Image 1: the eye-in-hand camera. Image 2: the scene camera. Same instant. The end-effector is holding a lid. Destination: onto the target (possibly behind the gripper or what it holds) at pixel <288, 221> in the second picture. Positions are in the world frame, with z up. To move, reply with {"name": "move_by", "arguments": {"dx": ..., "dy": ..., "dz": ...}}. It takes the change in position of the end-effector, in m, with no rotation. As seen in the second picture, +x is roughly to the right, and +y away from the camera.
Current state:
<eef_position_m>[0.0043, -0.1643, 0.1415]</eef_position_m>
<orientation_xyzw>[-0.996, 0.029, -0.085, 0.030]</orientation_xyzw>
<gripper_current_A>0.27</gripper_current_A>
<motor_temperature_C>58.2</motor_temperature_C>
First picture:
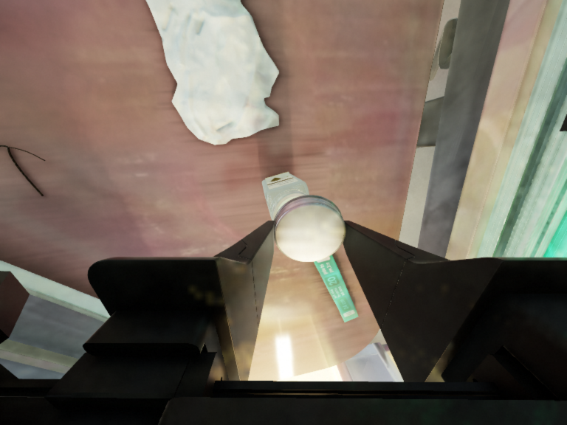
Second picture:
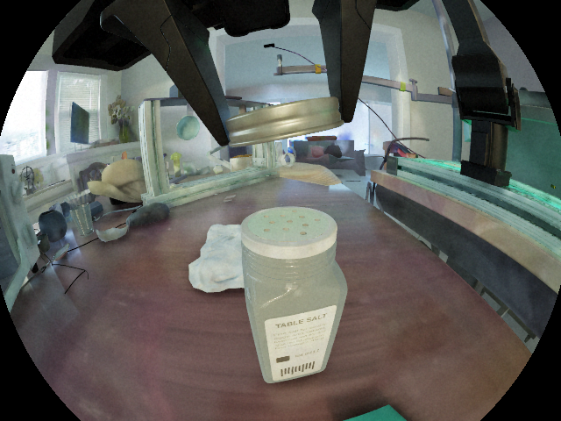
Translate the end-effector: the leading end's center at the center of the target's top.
{"name": "move_by", "arguments": {"dx": 0.0000, "dy": -0.0050, "dz": -0.0349}}
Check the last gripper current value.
0.27 A
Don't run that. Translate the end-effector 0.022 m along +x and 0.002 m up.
{"name": "move_by", "arguments": {"dx": 0.0220, "dy": 0.0000, "dz": 0.0020}}
